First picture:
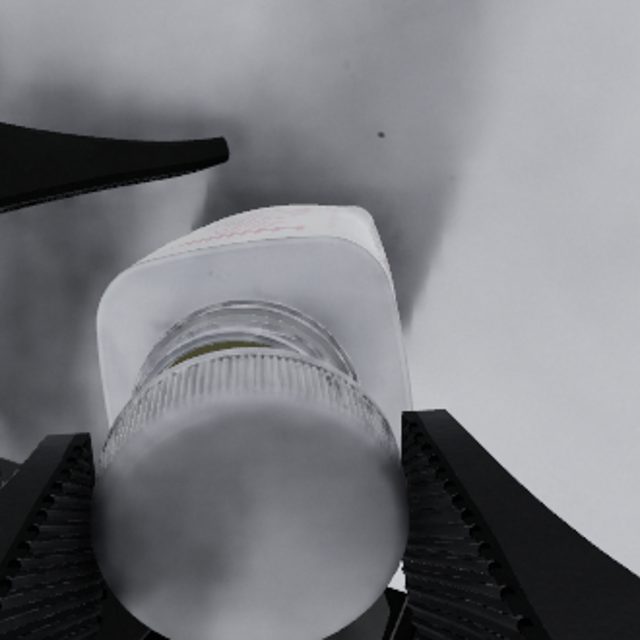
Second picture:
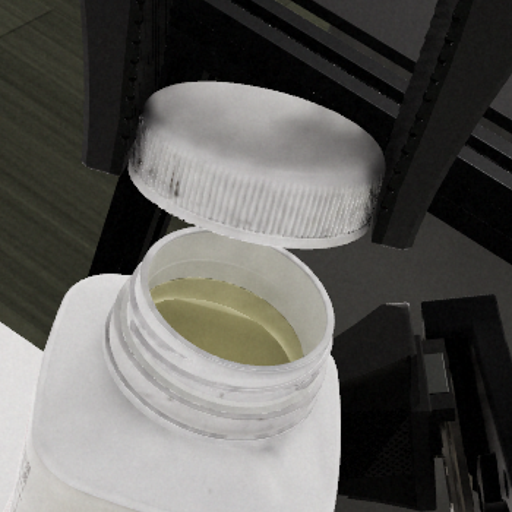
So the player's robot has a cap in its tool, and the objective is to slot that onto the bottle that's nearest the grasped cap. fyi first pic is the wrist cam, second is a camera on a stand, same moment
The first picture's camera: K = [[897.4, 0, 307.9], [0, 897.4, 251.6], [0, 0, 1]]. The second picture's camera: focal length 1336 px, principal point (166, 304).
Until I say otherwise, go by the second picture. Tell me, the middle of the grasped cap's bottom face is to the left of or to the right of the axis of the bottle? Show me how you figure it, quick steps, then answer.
Leading end at (249, 191), bottle at (238, 294)
Gap along the axis ≈ 23.2 mm
Pushed straight on, it lands at (208, 292)
Its miss has a component of 28.6 px left
Scale that way ≈ 5.81 px/mm
Offset = 28.6 / 5.81 = 4.9 mm
Answer: left

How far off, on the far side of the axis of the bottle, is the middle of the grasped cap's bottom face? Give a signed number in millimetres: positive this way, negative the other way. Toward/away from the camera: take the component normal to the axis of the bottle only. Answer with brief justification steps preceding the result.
The second picture: leading end at (249, 191), bottle at (238, 294)
The first picture: leading end at (251, 480), bottle at (236, 441)
Let g be the gap along the axis, d the offset away from the second picture's camera, and s the offset to the right in the second picture
s ≈ -4.9 mm
In the second picture it looks 15.9 mm out along the axis: 0.76 g + 0.65 d + 0.01 s = 15.9
In the first picture it looks 4.0 mm out along the axis: 0.34 g + 0.89 d + 0.32 s = 4.0
Solving: g = 23.2 mm, d = -2.6 mm
Answer: -2.6

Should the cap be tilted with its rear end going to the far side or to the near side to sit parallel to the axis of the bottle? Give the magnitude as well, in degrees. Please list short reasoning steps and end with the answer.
Leading end at (249, 191)
10 mm back along its center line: (264, 133)
If it were straight, that would be at (269, 143)
The difference has a component of 9.0 px to the far side
At about 3.64 px/mm, that's 9.0 / 3.64 = 2.5 mm
Its rear end leans asin(2.5 / 10) = 14° that way, so its leading end points to the near side
Answer: 14° to the near side

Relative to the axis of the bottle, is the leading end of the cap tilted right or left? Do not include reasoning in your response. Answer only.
right
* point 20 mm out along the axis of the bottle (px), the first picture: (217, 488)
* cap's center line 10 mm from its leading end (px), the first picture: (252, 529)
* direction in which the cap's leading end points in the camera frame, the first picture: [-0.07, -0.36, 0.93]
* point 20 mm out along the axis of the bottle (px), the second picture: (275, 209)
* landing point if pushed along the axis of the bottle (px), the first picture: (268, 427)

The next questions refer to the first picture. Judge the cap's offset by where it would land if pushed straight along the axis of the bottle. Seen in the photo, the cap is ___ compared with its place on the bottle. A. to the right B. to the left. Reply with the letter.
A

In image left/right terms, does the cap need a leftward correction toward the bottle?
Yes

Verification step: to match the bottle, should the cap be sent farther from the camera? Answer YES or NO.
YES

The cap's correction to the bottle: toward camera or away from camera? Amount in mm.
Away from camera, 3.9 mm.
